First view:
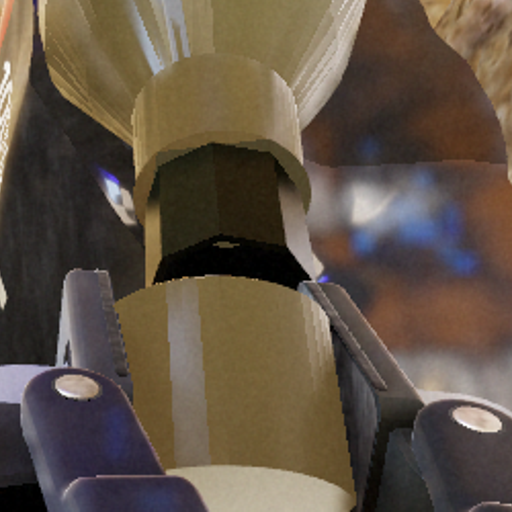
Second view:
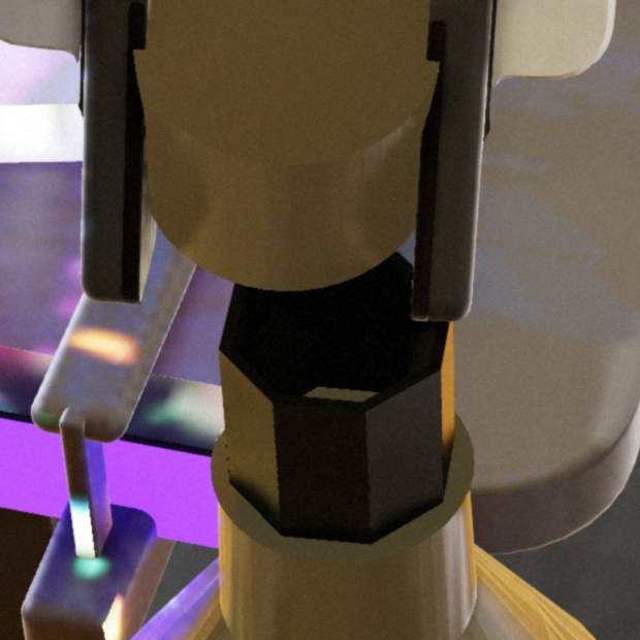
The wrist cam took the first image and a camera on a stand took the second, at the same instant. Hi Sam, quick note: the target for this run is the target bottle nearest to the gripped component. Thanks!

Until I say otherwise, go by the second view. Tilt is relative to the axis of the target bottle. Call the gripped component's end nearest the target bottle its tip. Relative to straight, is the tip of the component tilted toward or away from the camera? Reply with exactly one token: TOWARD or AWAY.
AWAY
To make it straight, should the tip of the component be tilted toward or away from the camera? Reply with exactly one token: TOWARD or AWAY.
TOWARD
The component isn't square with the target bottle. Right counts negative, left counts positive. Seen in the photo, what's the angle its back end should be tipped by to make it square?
2°
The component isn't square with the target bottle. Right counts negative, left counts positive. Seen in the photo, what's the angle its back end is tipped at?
-2°
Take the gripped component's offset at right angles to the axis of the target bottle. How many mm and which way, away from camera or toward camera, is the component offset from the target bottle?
9.3 mm away from the camera.
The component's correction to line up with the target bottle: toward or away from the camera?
Toward
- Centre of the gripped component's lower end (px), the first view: (211, 329)
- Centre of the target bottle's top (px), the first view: (230, 294)
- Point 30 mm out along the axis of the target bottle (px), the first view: (246, 458)
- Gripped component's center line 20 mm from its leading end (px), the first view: (222, 469)
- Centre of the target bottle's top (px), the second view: (337, 326)
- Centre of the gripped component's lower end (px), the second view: (287, 167)
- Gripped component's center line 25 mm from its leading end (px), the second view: (287, 37)
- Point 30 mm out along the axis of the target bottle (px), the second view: (328, 128)
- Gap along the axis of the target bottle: 15.7 mm
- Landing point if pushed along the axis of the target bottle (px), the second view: (293, 268)
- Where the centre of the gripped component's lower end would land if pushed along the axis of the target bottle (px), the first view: (205, 251)
